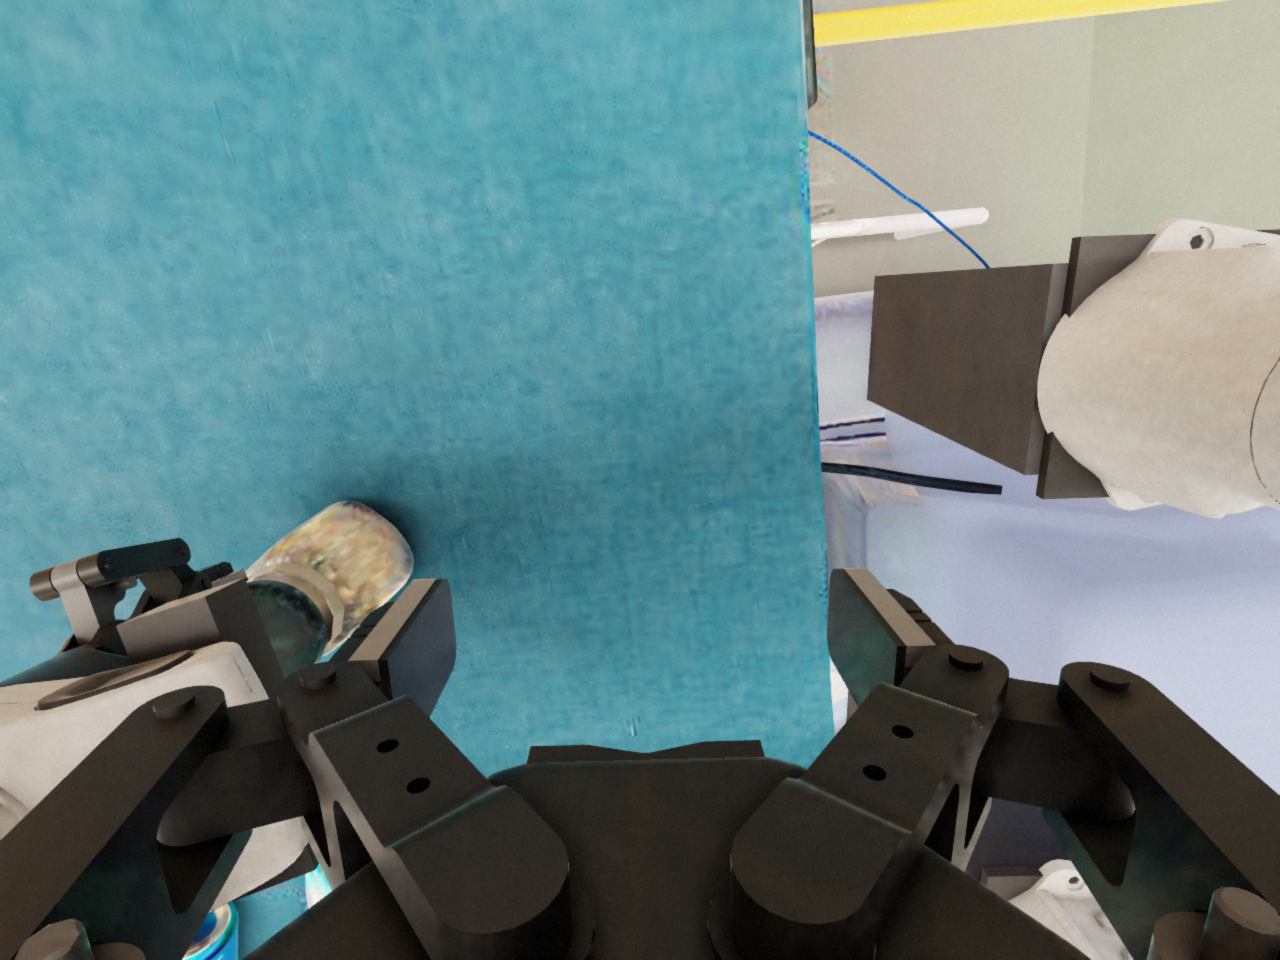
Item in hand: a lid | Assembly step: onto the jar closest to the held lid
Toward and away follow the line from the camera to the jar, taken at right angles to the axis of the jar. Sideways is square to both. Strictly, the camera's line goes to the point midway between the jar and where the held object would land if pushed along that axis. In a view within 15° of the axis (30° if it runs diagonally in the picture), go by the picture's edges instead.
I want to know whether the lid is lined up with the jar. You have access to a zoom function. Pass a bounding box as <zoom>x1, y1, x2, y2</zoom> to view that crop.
<zoom>130, 530, 390, 790</zoom>
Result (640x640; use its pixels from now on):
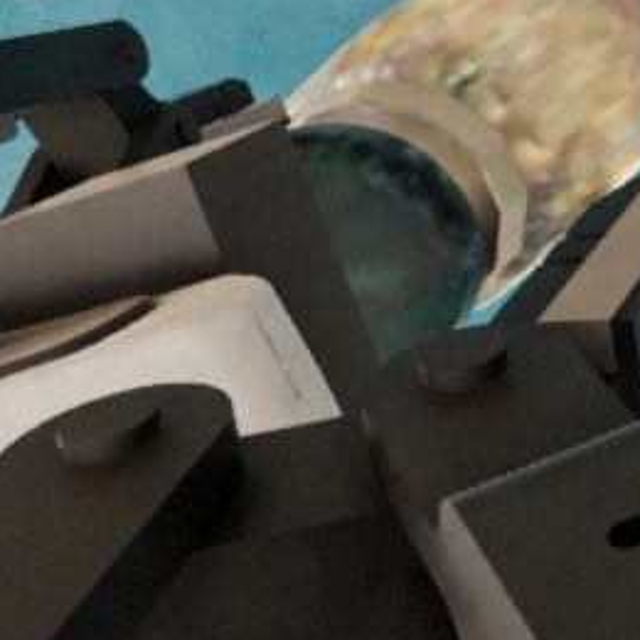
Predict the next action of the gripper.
Tilt the lid's back end 3.2 deg toward the bottom of the picture and 13.7 deg away from the viewer, pivoting on its leading end. Shift the lid 1.2 mm toward the top of the picture and 0.7 mm away from the viewer. Then guide it straight on.
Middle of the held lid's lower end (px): [326, 270]
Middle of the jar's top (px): [377, 216]
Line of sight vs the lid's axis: 27.7 deg
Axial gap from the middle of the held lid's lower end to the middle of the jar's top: 24.0 mm
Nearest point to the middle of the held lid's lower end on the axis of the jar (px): [320, 268]
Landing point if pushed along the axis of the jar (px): [383, 218]
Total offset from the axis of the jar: 1.4 mm
